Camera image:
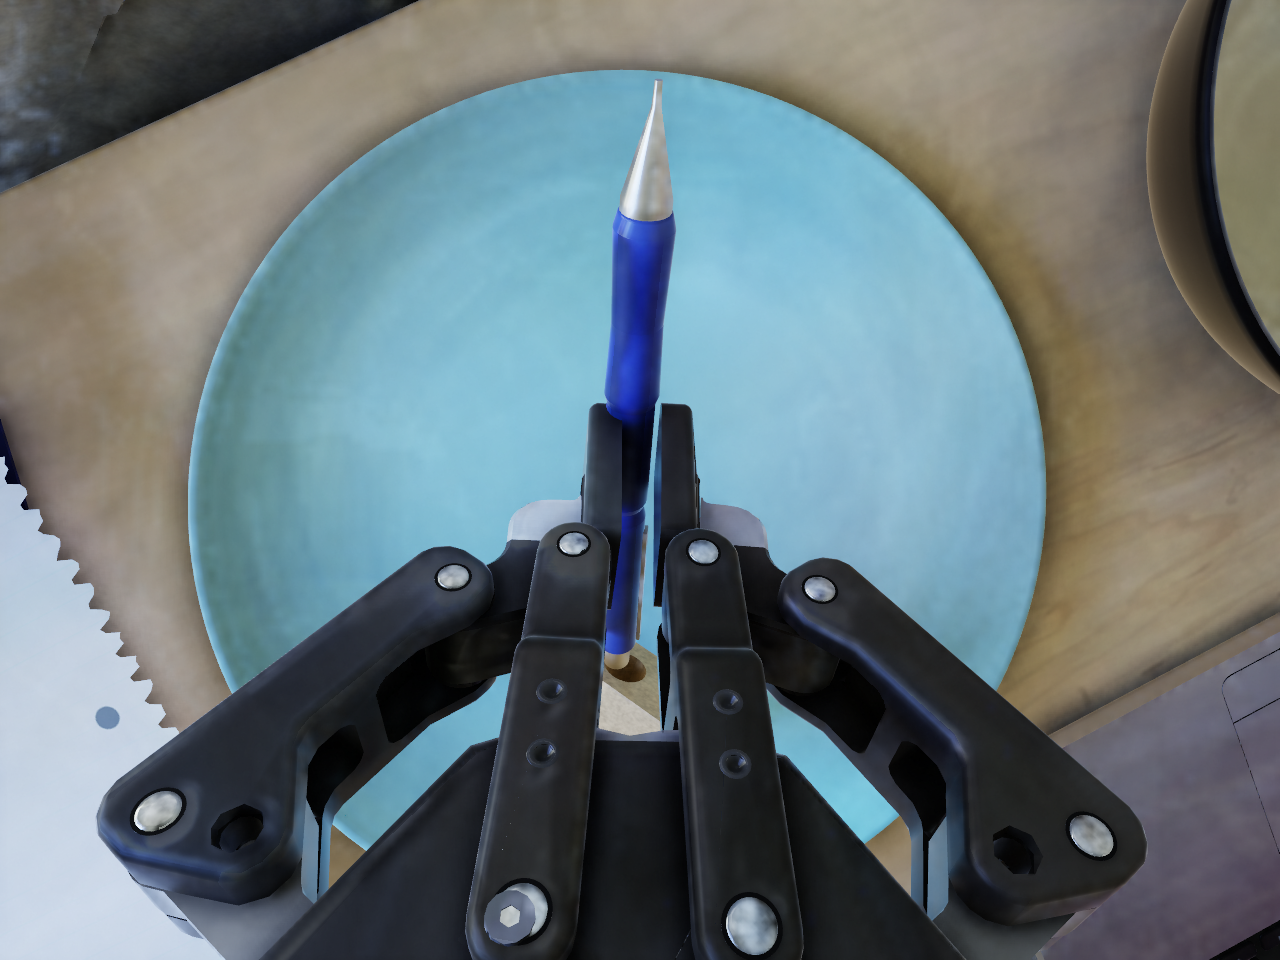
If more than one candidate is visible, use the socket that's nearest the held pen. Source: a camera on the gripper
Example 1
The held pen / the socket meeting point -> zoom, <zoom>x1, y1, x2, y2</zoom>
<zoom>540, 570, 720, 750</zoom>
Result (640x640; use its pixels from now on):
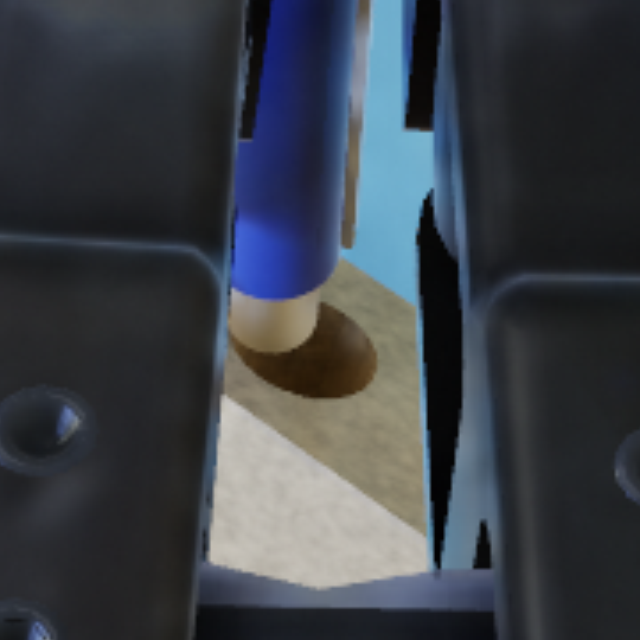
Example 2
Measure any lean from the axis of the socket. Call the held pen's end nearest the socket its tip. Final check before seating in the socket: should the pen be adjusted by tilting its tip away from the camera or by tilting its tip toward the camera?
It should be adjusted by tilting its tip 17° toward the camera.
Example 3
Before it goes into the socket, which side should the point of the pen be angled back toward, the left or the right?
It should be angled back toward the left.
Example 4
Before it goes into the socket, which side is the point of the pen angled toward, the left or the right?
It's angled toward the right.
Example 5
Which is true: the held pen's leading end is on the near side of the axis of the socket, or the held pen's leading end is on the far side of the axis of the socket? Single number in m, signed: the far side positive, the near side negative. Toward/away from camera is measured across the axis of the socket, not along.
-0.001
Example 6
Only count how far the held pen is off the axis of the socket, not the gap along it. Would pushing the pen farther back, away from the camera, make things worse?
No
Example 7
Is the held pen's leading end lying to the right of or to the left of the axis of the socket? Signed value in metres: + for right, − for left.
-0.003
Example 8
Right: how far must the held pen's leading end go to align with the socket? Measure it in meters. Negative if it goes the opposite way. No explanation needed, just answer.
0.003
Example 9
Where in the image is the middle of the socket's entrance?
x=303, y=345
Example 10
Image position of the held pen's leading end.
x=271, y=321
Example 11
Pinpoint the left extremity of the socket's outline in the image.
x=231, y=317
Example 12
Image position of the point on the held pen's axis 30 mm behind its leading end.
x=287, y=57
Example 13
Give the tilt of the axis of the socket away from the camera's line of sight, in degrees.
52 degrees
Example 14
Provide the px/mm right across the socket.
13.2
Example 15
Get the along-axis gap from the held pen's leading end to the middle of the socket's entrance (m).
0.002 m
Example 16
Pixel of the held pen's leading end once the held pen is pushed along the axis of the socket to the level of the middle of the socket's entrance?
x=265, y=338
